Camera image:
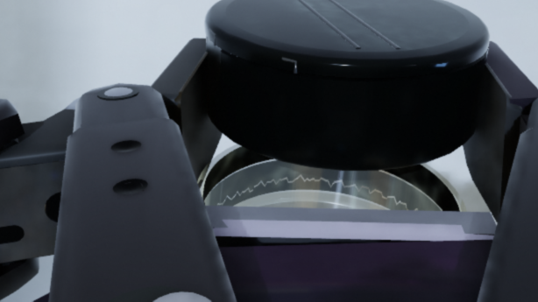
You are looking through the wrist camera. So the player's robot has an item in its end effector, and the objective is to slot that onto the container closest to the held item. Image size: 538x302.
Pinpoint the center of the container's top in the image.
[332, 192]
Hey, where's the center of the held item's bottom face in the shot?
[341, 104]
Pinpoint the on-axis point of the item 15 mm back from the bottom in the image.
[345, 34]
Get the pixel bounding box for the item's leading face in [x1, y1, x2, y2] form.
[206, 59, 477, 172]
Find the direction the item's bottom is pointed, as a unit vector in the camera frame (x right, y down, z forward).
[-0.04, 0.95, 0.32]
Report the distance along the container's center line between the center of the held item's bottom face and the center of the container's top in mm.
9 mm
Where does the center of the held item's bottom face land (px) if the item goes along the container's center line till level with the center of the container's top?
[335, 143]
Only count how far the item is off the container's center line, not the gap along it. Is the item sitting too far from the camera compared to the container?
Yes
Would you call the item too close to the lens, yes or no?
No
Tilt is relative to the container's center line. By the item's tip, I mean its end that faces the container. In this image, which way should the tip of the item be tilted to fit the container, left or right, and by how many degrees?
Left, 4 degrees
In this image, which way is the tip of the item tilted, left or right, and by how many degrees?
Right, 4 degrees
